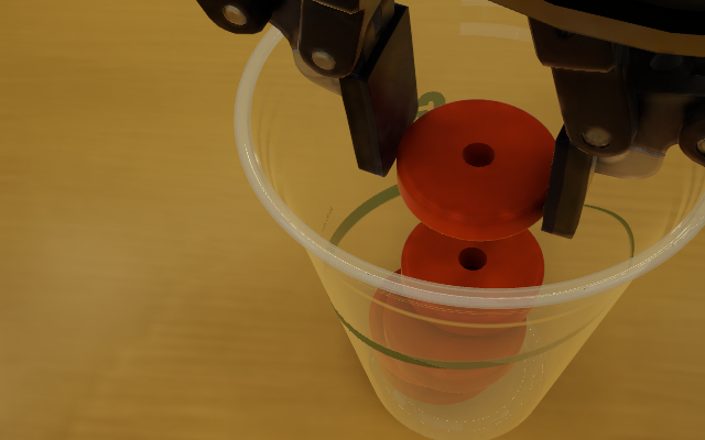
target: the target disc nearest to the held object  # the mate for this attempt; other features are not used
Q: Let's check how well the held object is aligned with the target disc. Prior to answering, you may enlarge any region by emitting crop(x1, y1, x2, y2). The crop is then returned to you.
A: crop(330, 60, 610, 340)
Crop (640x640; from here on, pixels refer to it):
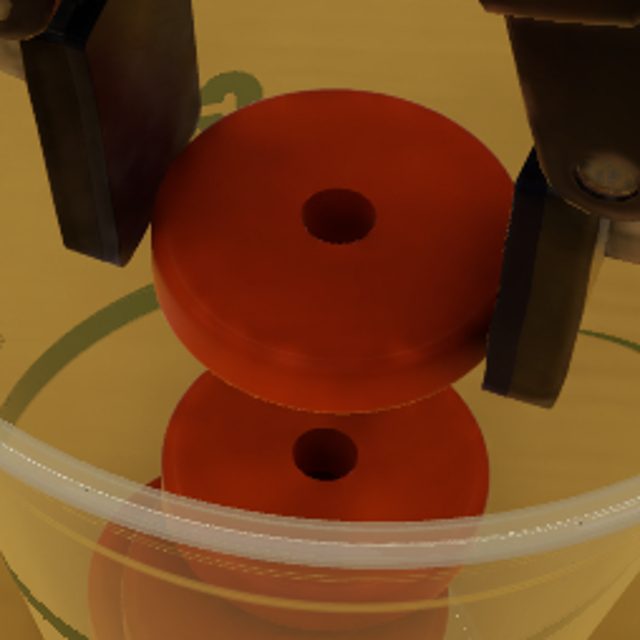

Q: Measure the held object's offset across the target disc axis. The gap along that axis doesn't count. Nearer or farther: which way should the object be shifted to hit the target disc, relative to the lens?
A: Nearer

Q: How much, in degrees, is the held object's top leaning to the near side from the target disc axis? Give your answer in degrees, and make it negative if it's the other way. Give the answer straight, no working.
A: 1

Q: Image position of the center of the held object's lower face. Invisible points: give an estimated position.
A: (333, 272)

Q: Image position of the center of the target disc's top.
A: (325, 453)

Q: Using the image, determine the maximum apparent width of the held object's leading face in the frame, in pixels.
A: 365 px

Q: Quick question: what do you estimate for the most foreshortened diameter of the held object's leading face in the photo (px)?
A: 278 px

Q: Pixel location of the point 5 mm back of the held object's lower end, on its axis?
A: (336, 241)

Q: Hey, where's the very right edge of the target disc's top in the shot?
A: (490, 471)

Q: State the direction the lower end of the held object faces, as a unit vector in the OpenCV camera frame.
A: [0.06, 0.60, 0.80]

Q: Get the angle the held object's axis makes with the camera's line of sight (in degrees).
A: 40 deg

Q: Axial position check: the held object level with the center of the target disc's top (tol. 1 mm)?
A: no

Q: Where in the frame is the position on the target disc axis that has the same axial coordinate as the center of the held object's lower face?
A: (342, 296)

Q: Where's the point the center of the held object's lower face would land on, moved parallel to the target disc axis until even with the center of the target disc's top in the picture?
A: (317, 430)
